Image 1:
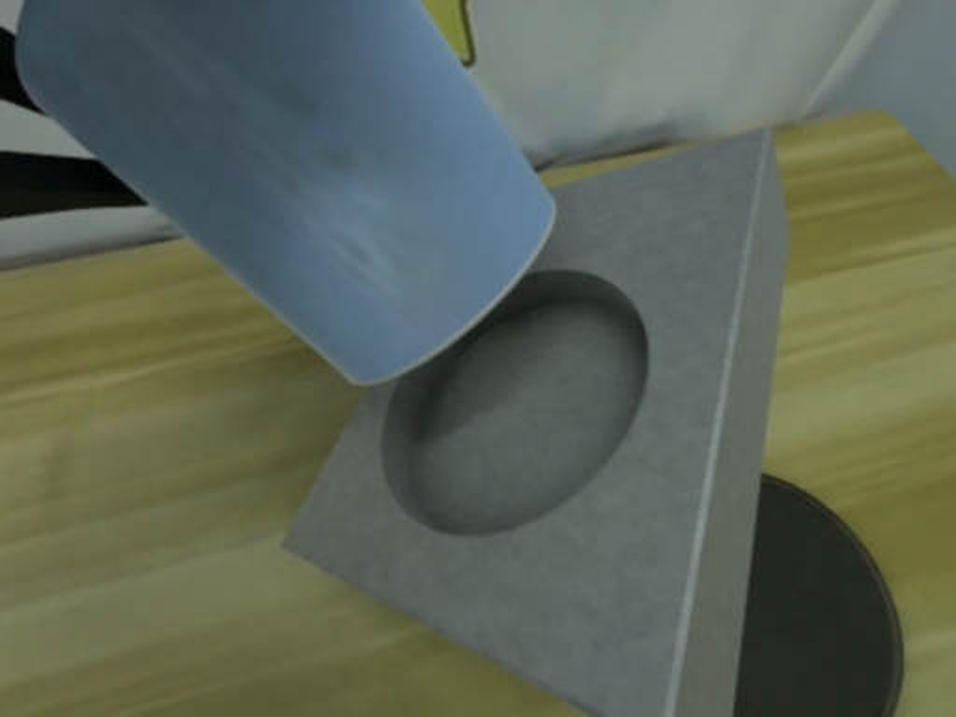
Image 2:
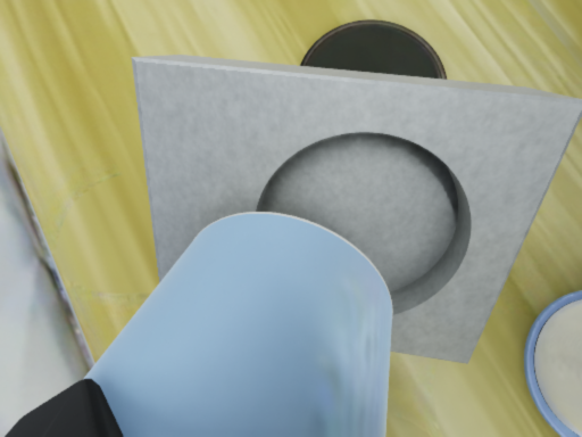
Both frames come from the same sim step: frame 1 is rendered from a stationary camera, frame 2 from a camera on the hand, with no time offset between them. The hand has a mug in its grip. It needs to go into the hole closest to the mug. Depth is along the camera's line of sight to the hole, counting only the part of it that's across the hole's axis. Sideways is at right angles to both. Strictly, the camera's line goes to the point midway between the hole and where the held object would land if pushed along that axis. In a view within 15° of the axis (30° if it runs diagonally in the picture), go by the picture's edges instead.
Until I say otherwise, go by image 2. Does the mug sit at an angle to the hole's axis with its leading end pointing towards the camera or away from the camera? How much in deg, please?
9° towards
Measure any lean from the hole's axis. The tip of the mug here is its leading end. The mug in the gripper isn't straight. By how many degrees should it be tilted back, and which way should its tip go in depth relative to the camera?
9°, tip away from the camera
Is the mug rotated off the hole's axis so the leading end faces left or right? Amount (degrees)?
8° right
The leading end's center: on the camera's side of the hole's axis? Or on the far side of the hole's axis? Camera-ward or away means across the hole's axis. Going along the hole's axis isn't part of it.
far side
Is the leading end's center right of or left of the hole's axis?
left
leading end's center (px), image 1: [444, 284]
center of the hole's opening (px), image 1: [496, 383]
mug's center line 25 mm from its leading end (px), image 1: [387, 220]
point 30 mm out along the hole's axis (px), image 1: [429, 315]
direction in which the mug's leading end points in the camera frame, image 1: [0.61, 0.65, 0.45]
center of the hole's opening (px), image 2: [357, 238]
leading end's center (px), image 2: [283, 297]
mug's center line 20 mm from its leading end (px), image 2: [266, 341]
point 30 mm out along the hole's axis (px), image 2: [361, 286]
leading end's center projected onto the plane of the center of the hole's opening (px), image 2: [289, 274]
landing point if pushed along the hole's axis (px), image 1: [471, 315]
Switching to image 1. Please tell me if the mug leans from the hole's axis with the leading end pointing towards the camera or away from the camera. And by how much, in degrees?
12° towards
